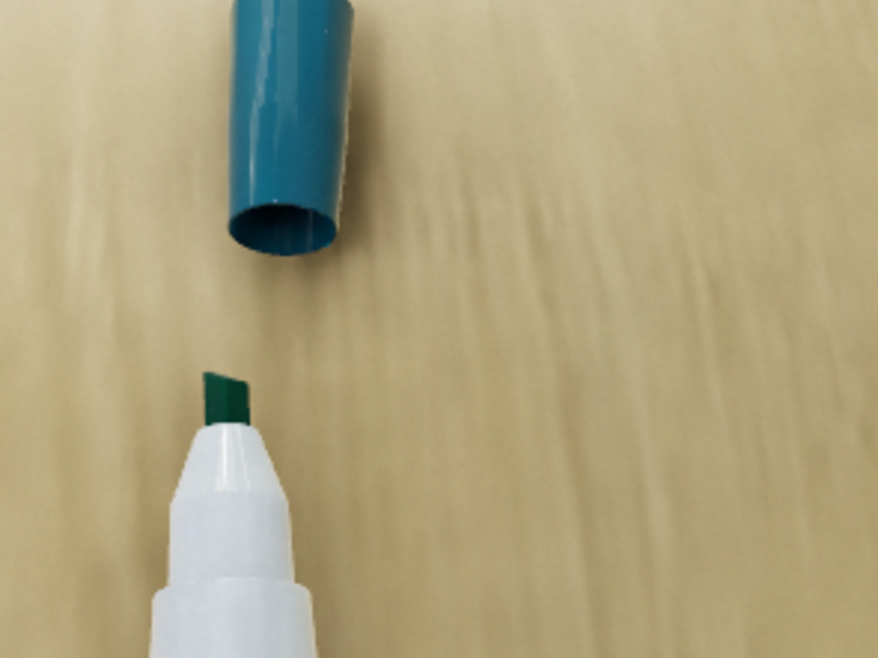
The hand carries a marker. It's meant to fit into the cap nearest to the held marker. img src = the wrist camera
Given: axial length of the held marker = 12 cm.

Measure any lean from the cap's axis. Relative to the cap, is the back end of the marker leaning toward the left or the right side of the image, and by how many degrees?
Toward the right side, 5 degrees

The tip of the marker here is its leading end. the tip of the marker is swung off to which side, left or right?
left

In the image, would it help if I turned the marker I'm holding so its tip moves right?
Yes

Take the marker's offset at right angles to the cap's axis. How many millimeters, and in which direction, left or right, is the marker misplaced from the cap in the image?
6.1 mm, left

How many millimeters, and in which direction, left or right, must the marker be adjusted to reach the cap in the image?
6.1 mm, right

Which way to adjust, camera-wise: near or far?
Far.

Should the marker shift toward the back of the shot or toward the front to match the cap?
Toward the back
